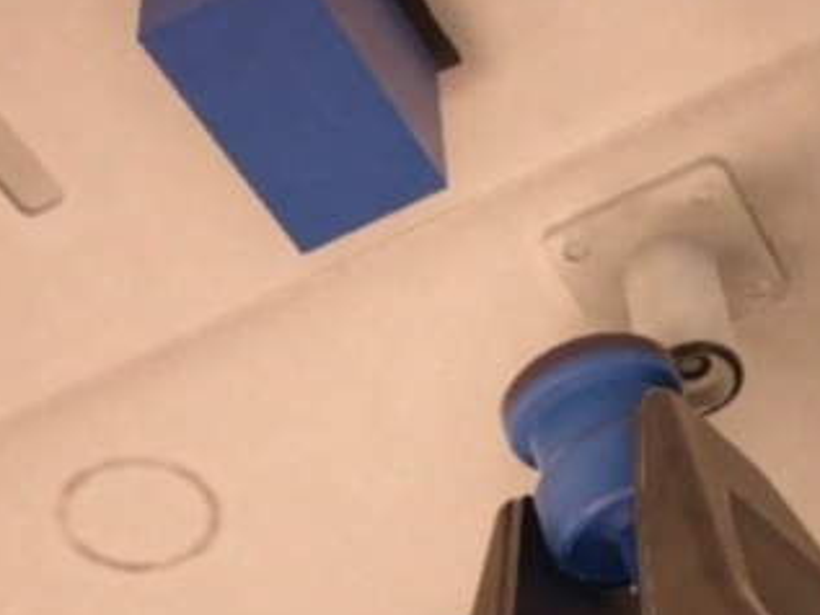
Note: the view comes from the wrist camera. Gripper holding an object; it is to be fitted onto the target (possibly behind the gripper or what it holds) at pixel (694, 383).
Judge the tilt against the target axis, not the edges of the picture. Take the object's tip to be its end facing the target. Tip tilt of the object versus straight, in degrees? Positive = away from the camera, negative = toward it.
-11°

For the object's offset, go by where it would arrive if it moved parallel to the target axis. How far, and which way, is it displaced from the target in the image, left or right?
9 mm left

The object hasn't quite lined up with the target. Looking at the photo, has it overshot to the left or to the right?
It has overshot to the left.

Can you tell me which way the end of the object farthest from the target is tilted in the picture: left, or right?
Right

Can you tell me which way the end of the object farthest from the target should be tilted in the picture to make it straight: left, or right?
Left

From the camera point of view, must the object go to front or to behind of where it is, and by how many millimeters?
To behind, 6 mm
